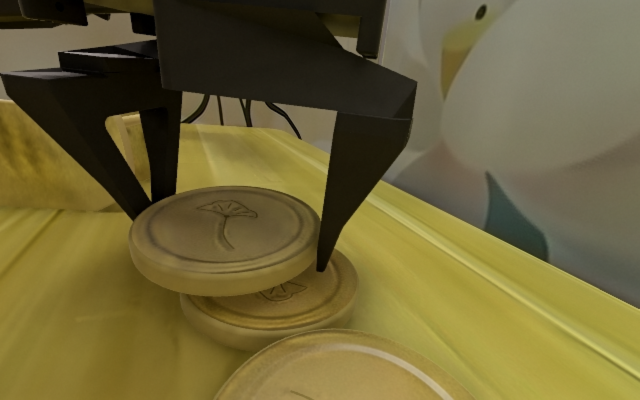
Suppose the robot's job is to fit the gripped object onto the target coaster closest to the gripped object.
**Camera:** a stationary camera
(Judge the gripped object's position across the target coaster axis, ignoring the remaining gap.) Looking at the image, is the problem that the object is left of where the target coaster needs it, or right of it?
It's left of it.
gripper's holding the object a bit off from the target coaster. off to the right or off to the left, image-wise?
to the left
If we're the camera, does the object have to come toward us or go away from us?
toward us
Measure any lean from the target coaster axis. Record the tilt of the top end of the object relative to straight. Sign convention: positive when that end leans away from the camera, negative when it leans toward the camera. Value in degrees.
-4°
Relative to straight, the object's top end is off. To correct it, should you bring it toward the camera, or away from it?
away
